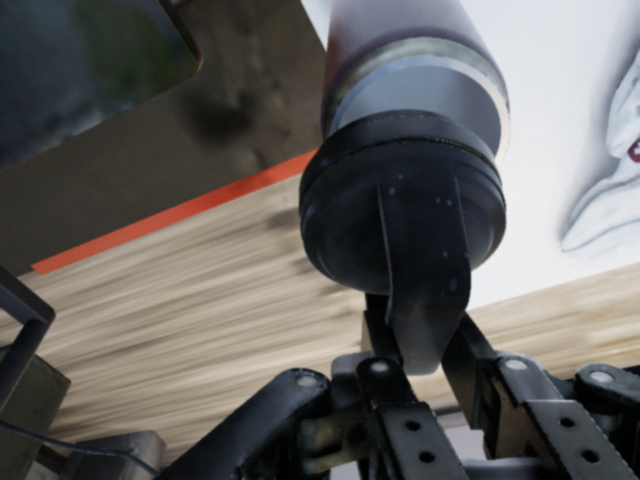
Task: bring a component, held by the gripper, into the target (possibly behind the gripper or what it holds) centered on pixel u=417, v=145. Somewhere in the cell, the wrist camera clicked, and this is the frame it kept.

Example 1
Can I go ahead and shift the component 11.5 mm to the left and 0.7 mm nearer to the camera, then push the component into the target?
No. That move goes the wrong way. Tilt the component's back end 14 degrees nearer to the camera, pivoting on its leading end. Shift the component 11.5 mm to the right and 0.7 mm nearer to the camera. Then slide it straight in.

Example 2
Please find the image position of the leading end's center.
(394, 177)

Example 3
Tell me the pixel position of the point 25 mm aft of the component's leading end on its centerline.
(400, 226)

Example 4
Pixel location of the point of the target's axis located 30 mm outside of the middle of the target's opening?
(425, 184)

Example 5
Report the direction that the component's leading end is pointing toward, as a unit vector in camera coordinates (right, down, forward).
[-0.01, -0.80, 0.59]

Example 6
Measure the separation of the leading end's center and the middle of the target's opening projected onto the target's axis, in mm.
20.6

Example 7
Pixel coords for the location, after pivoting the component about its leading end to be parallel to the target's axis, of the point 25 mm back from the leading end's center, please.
(398, 214)

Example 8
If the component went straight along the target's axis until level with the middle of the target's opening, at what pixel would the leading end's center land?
(391, 151)

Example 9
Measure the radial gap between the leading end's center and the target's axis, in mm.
11.6
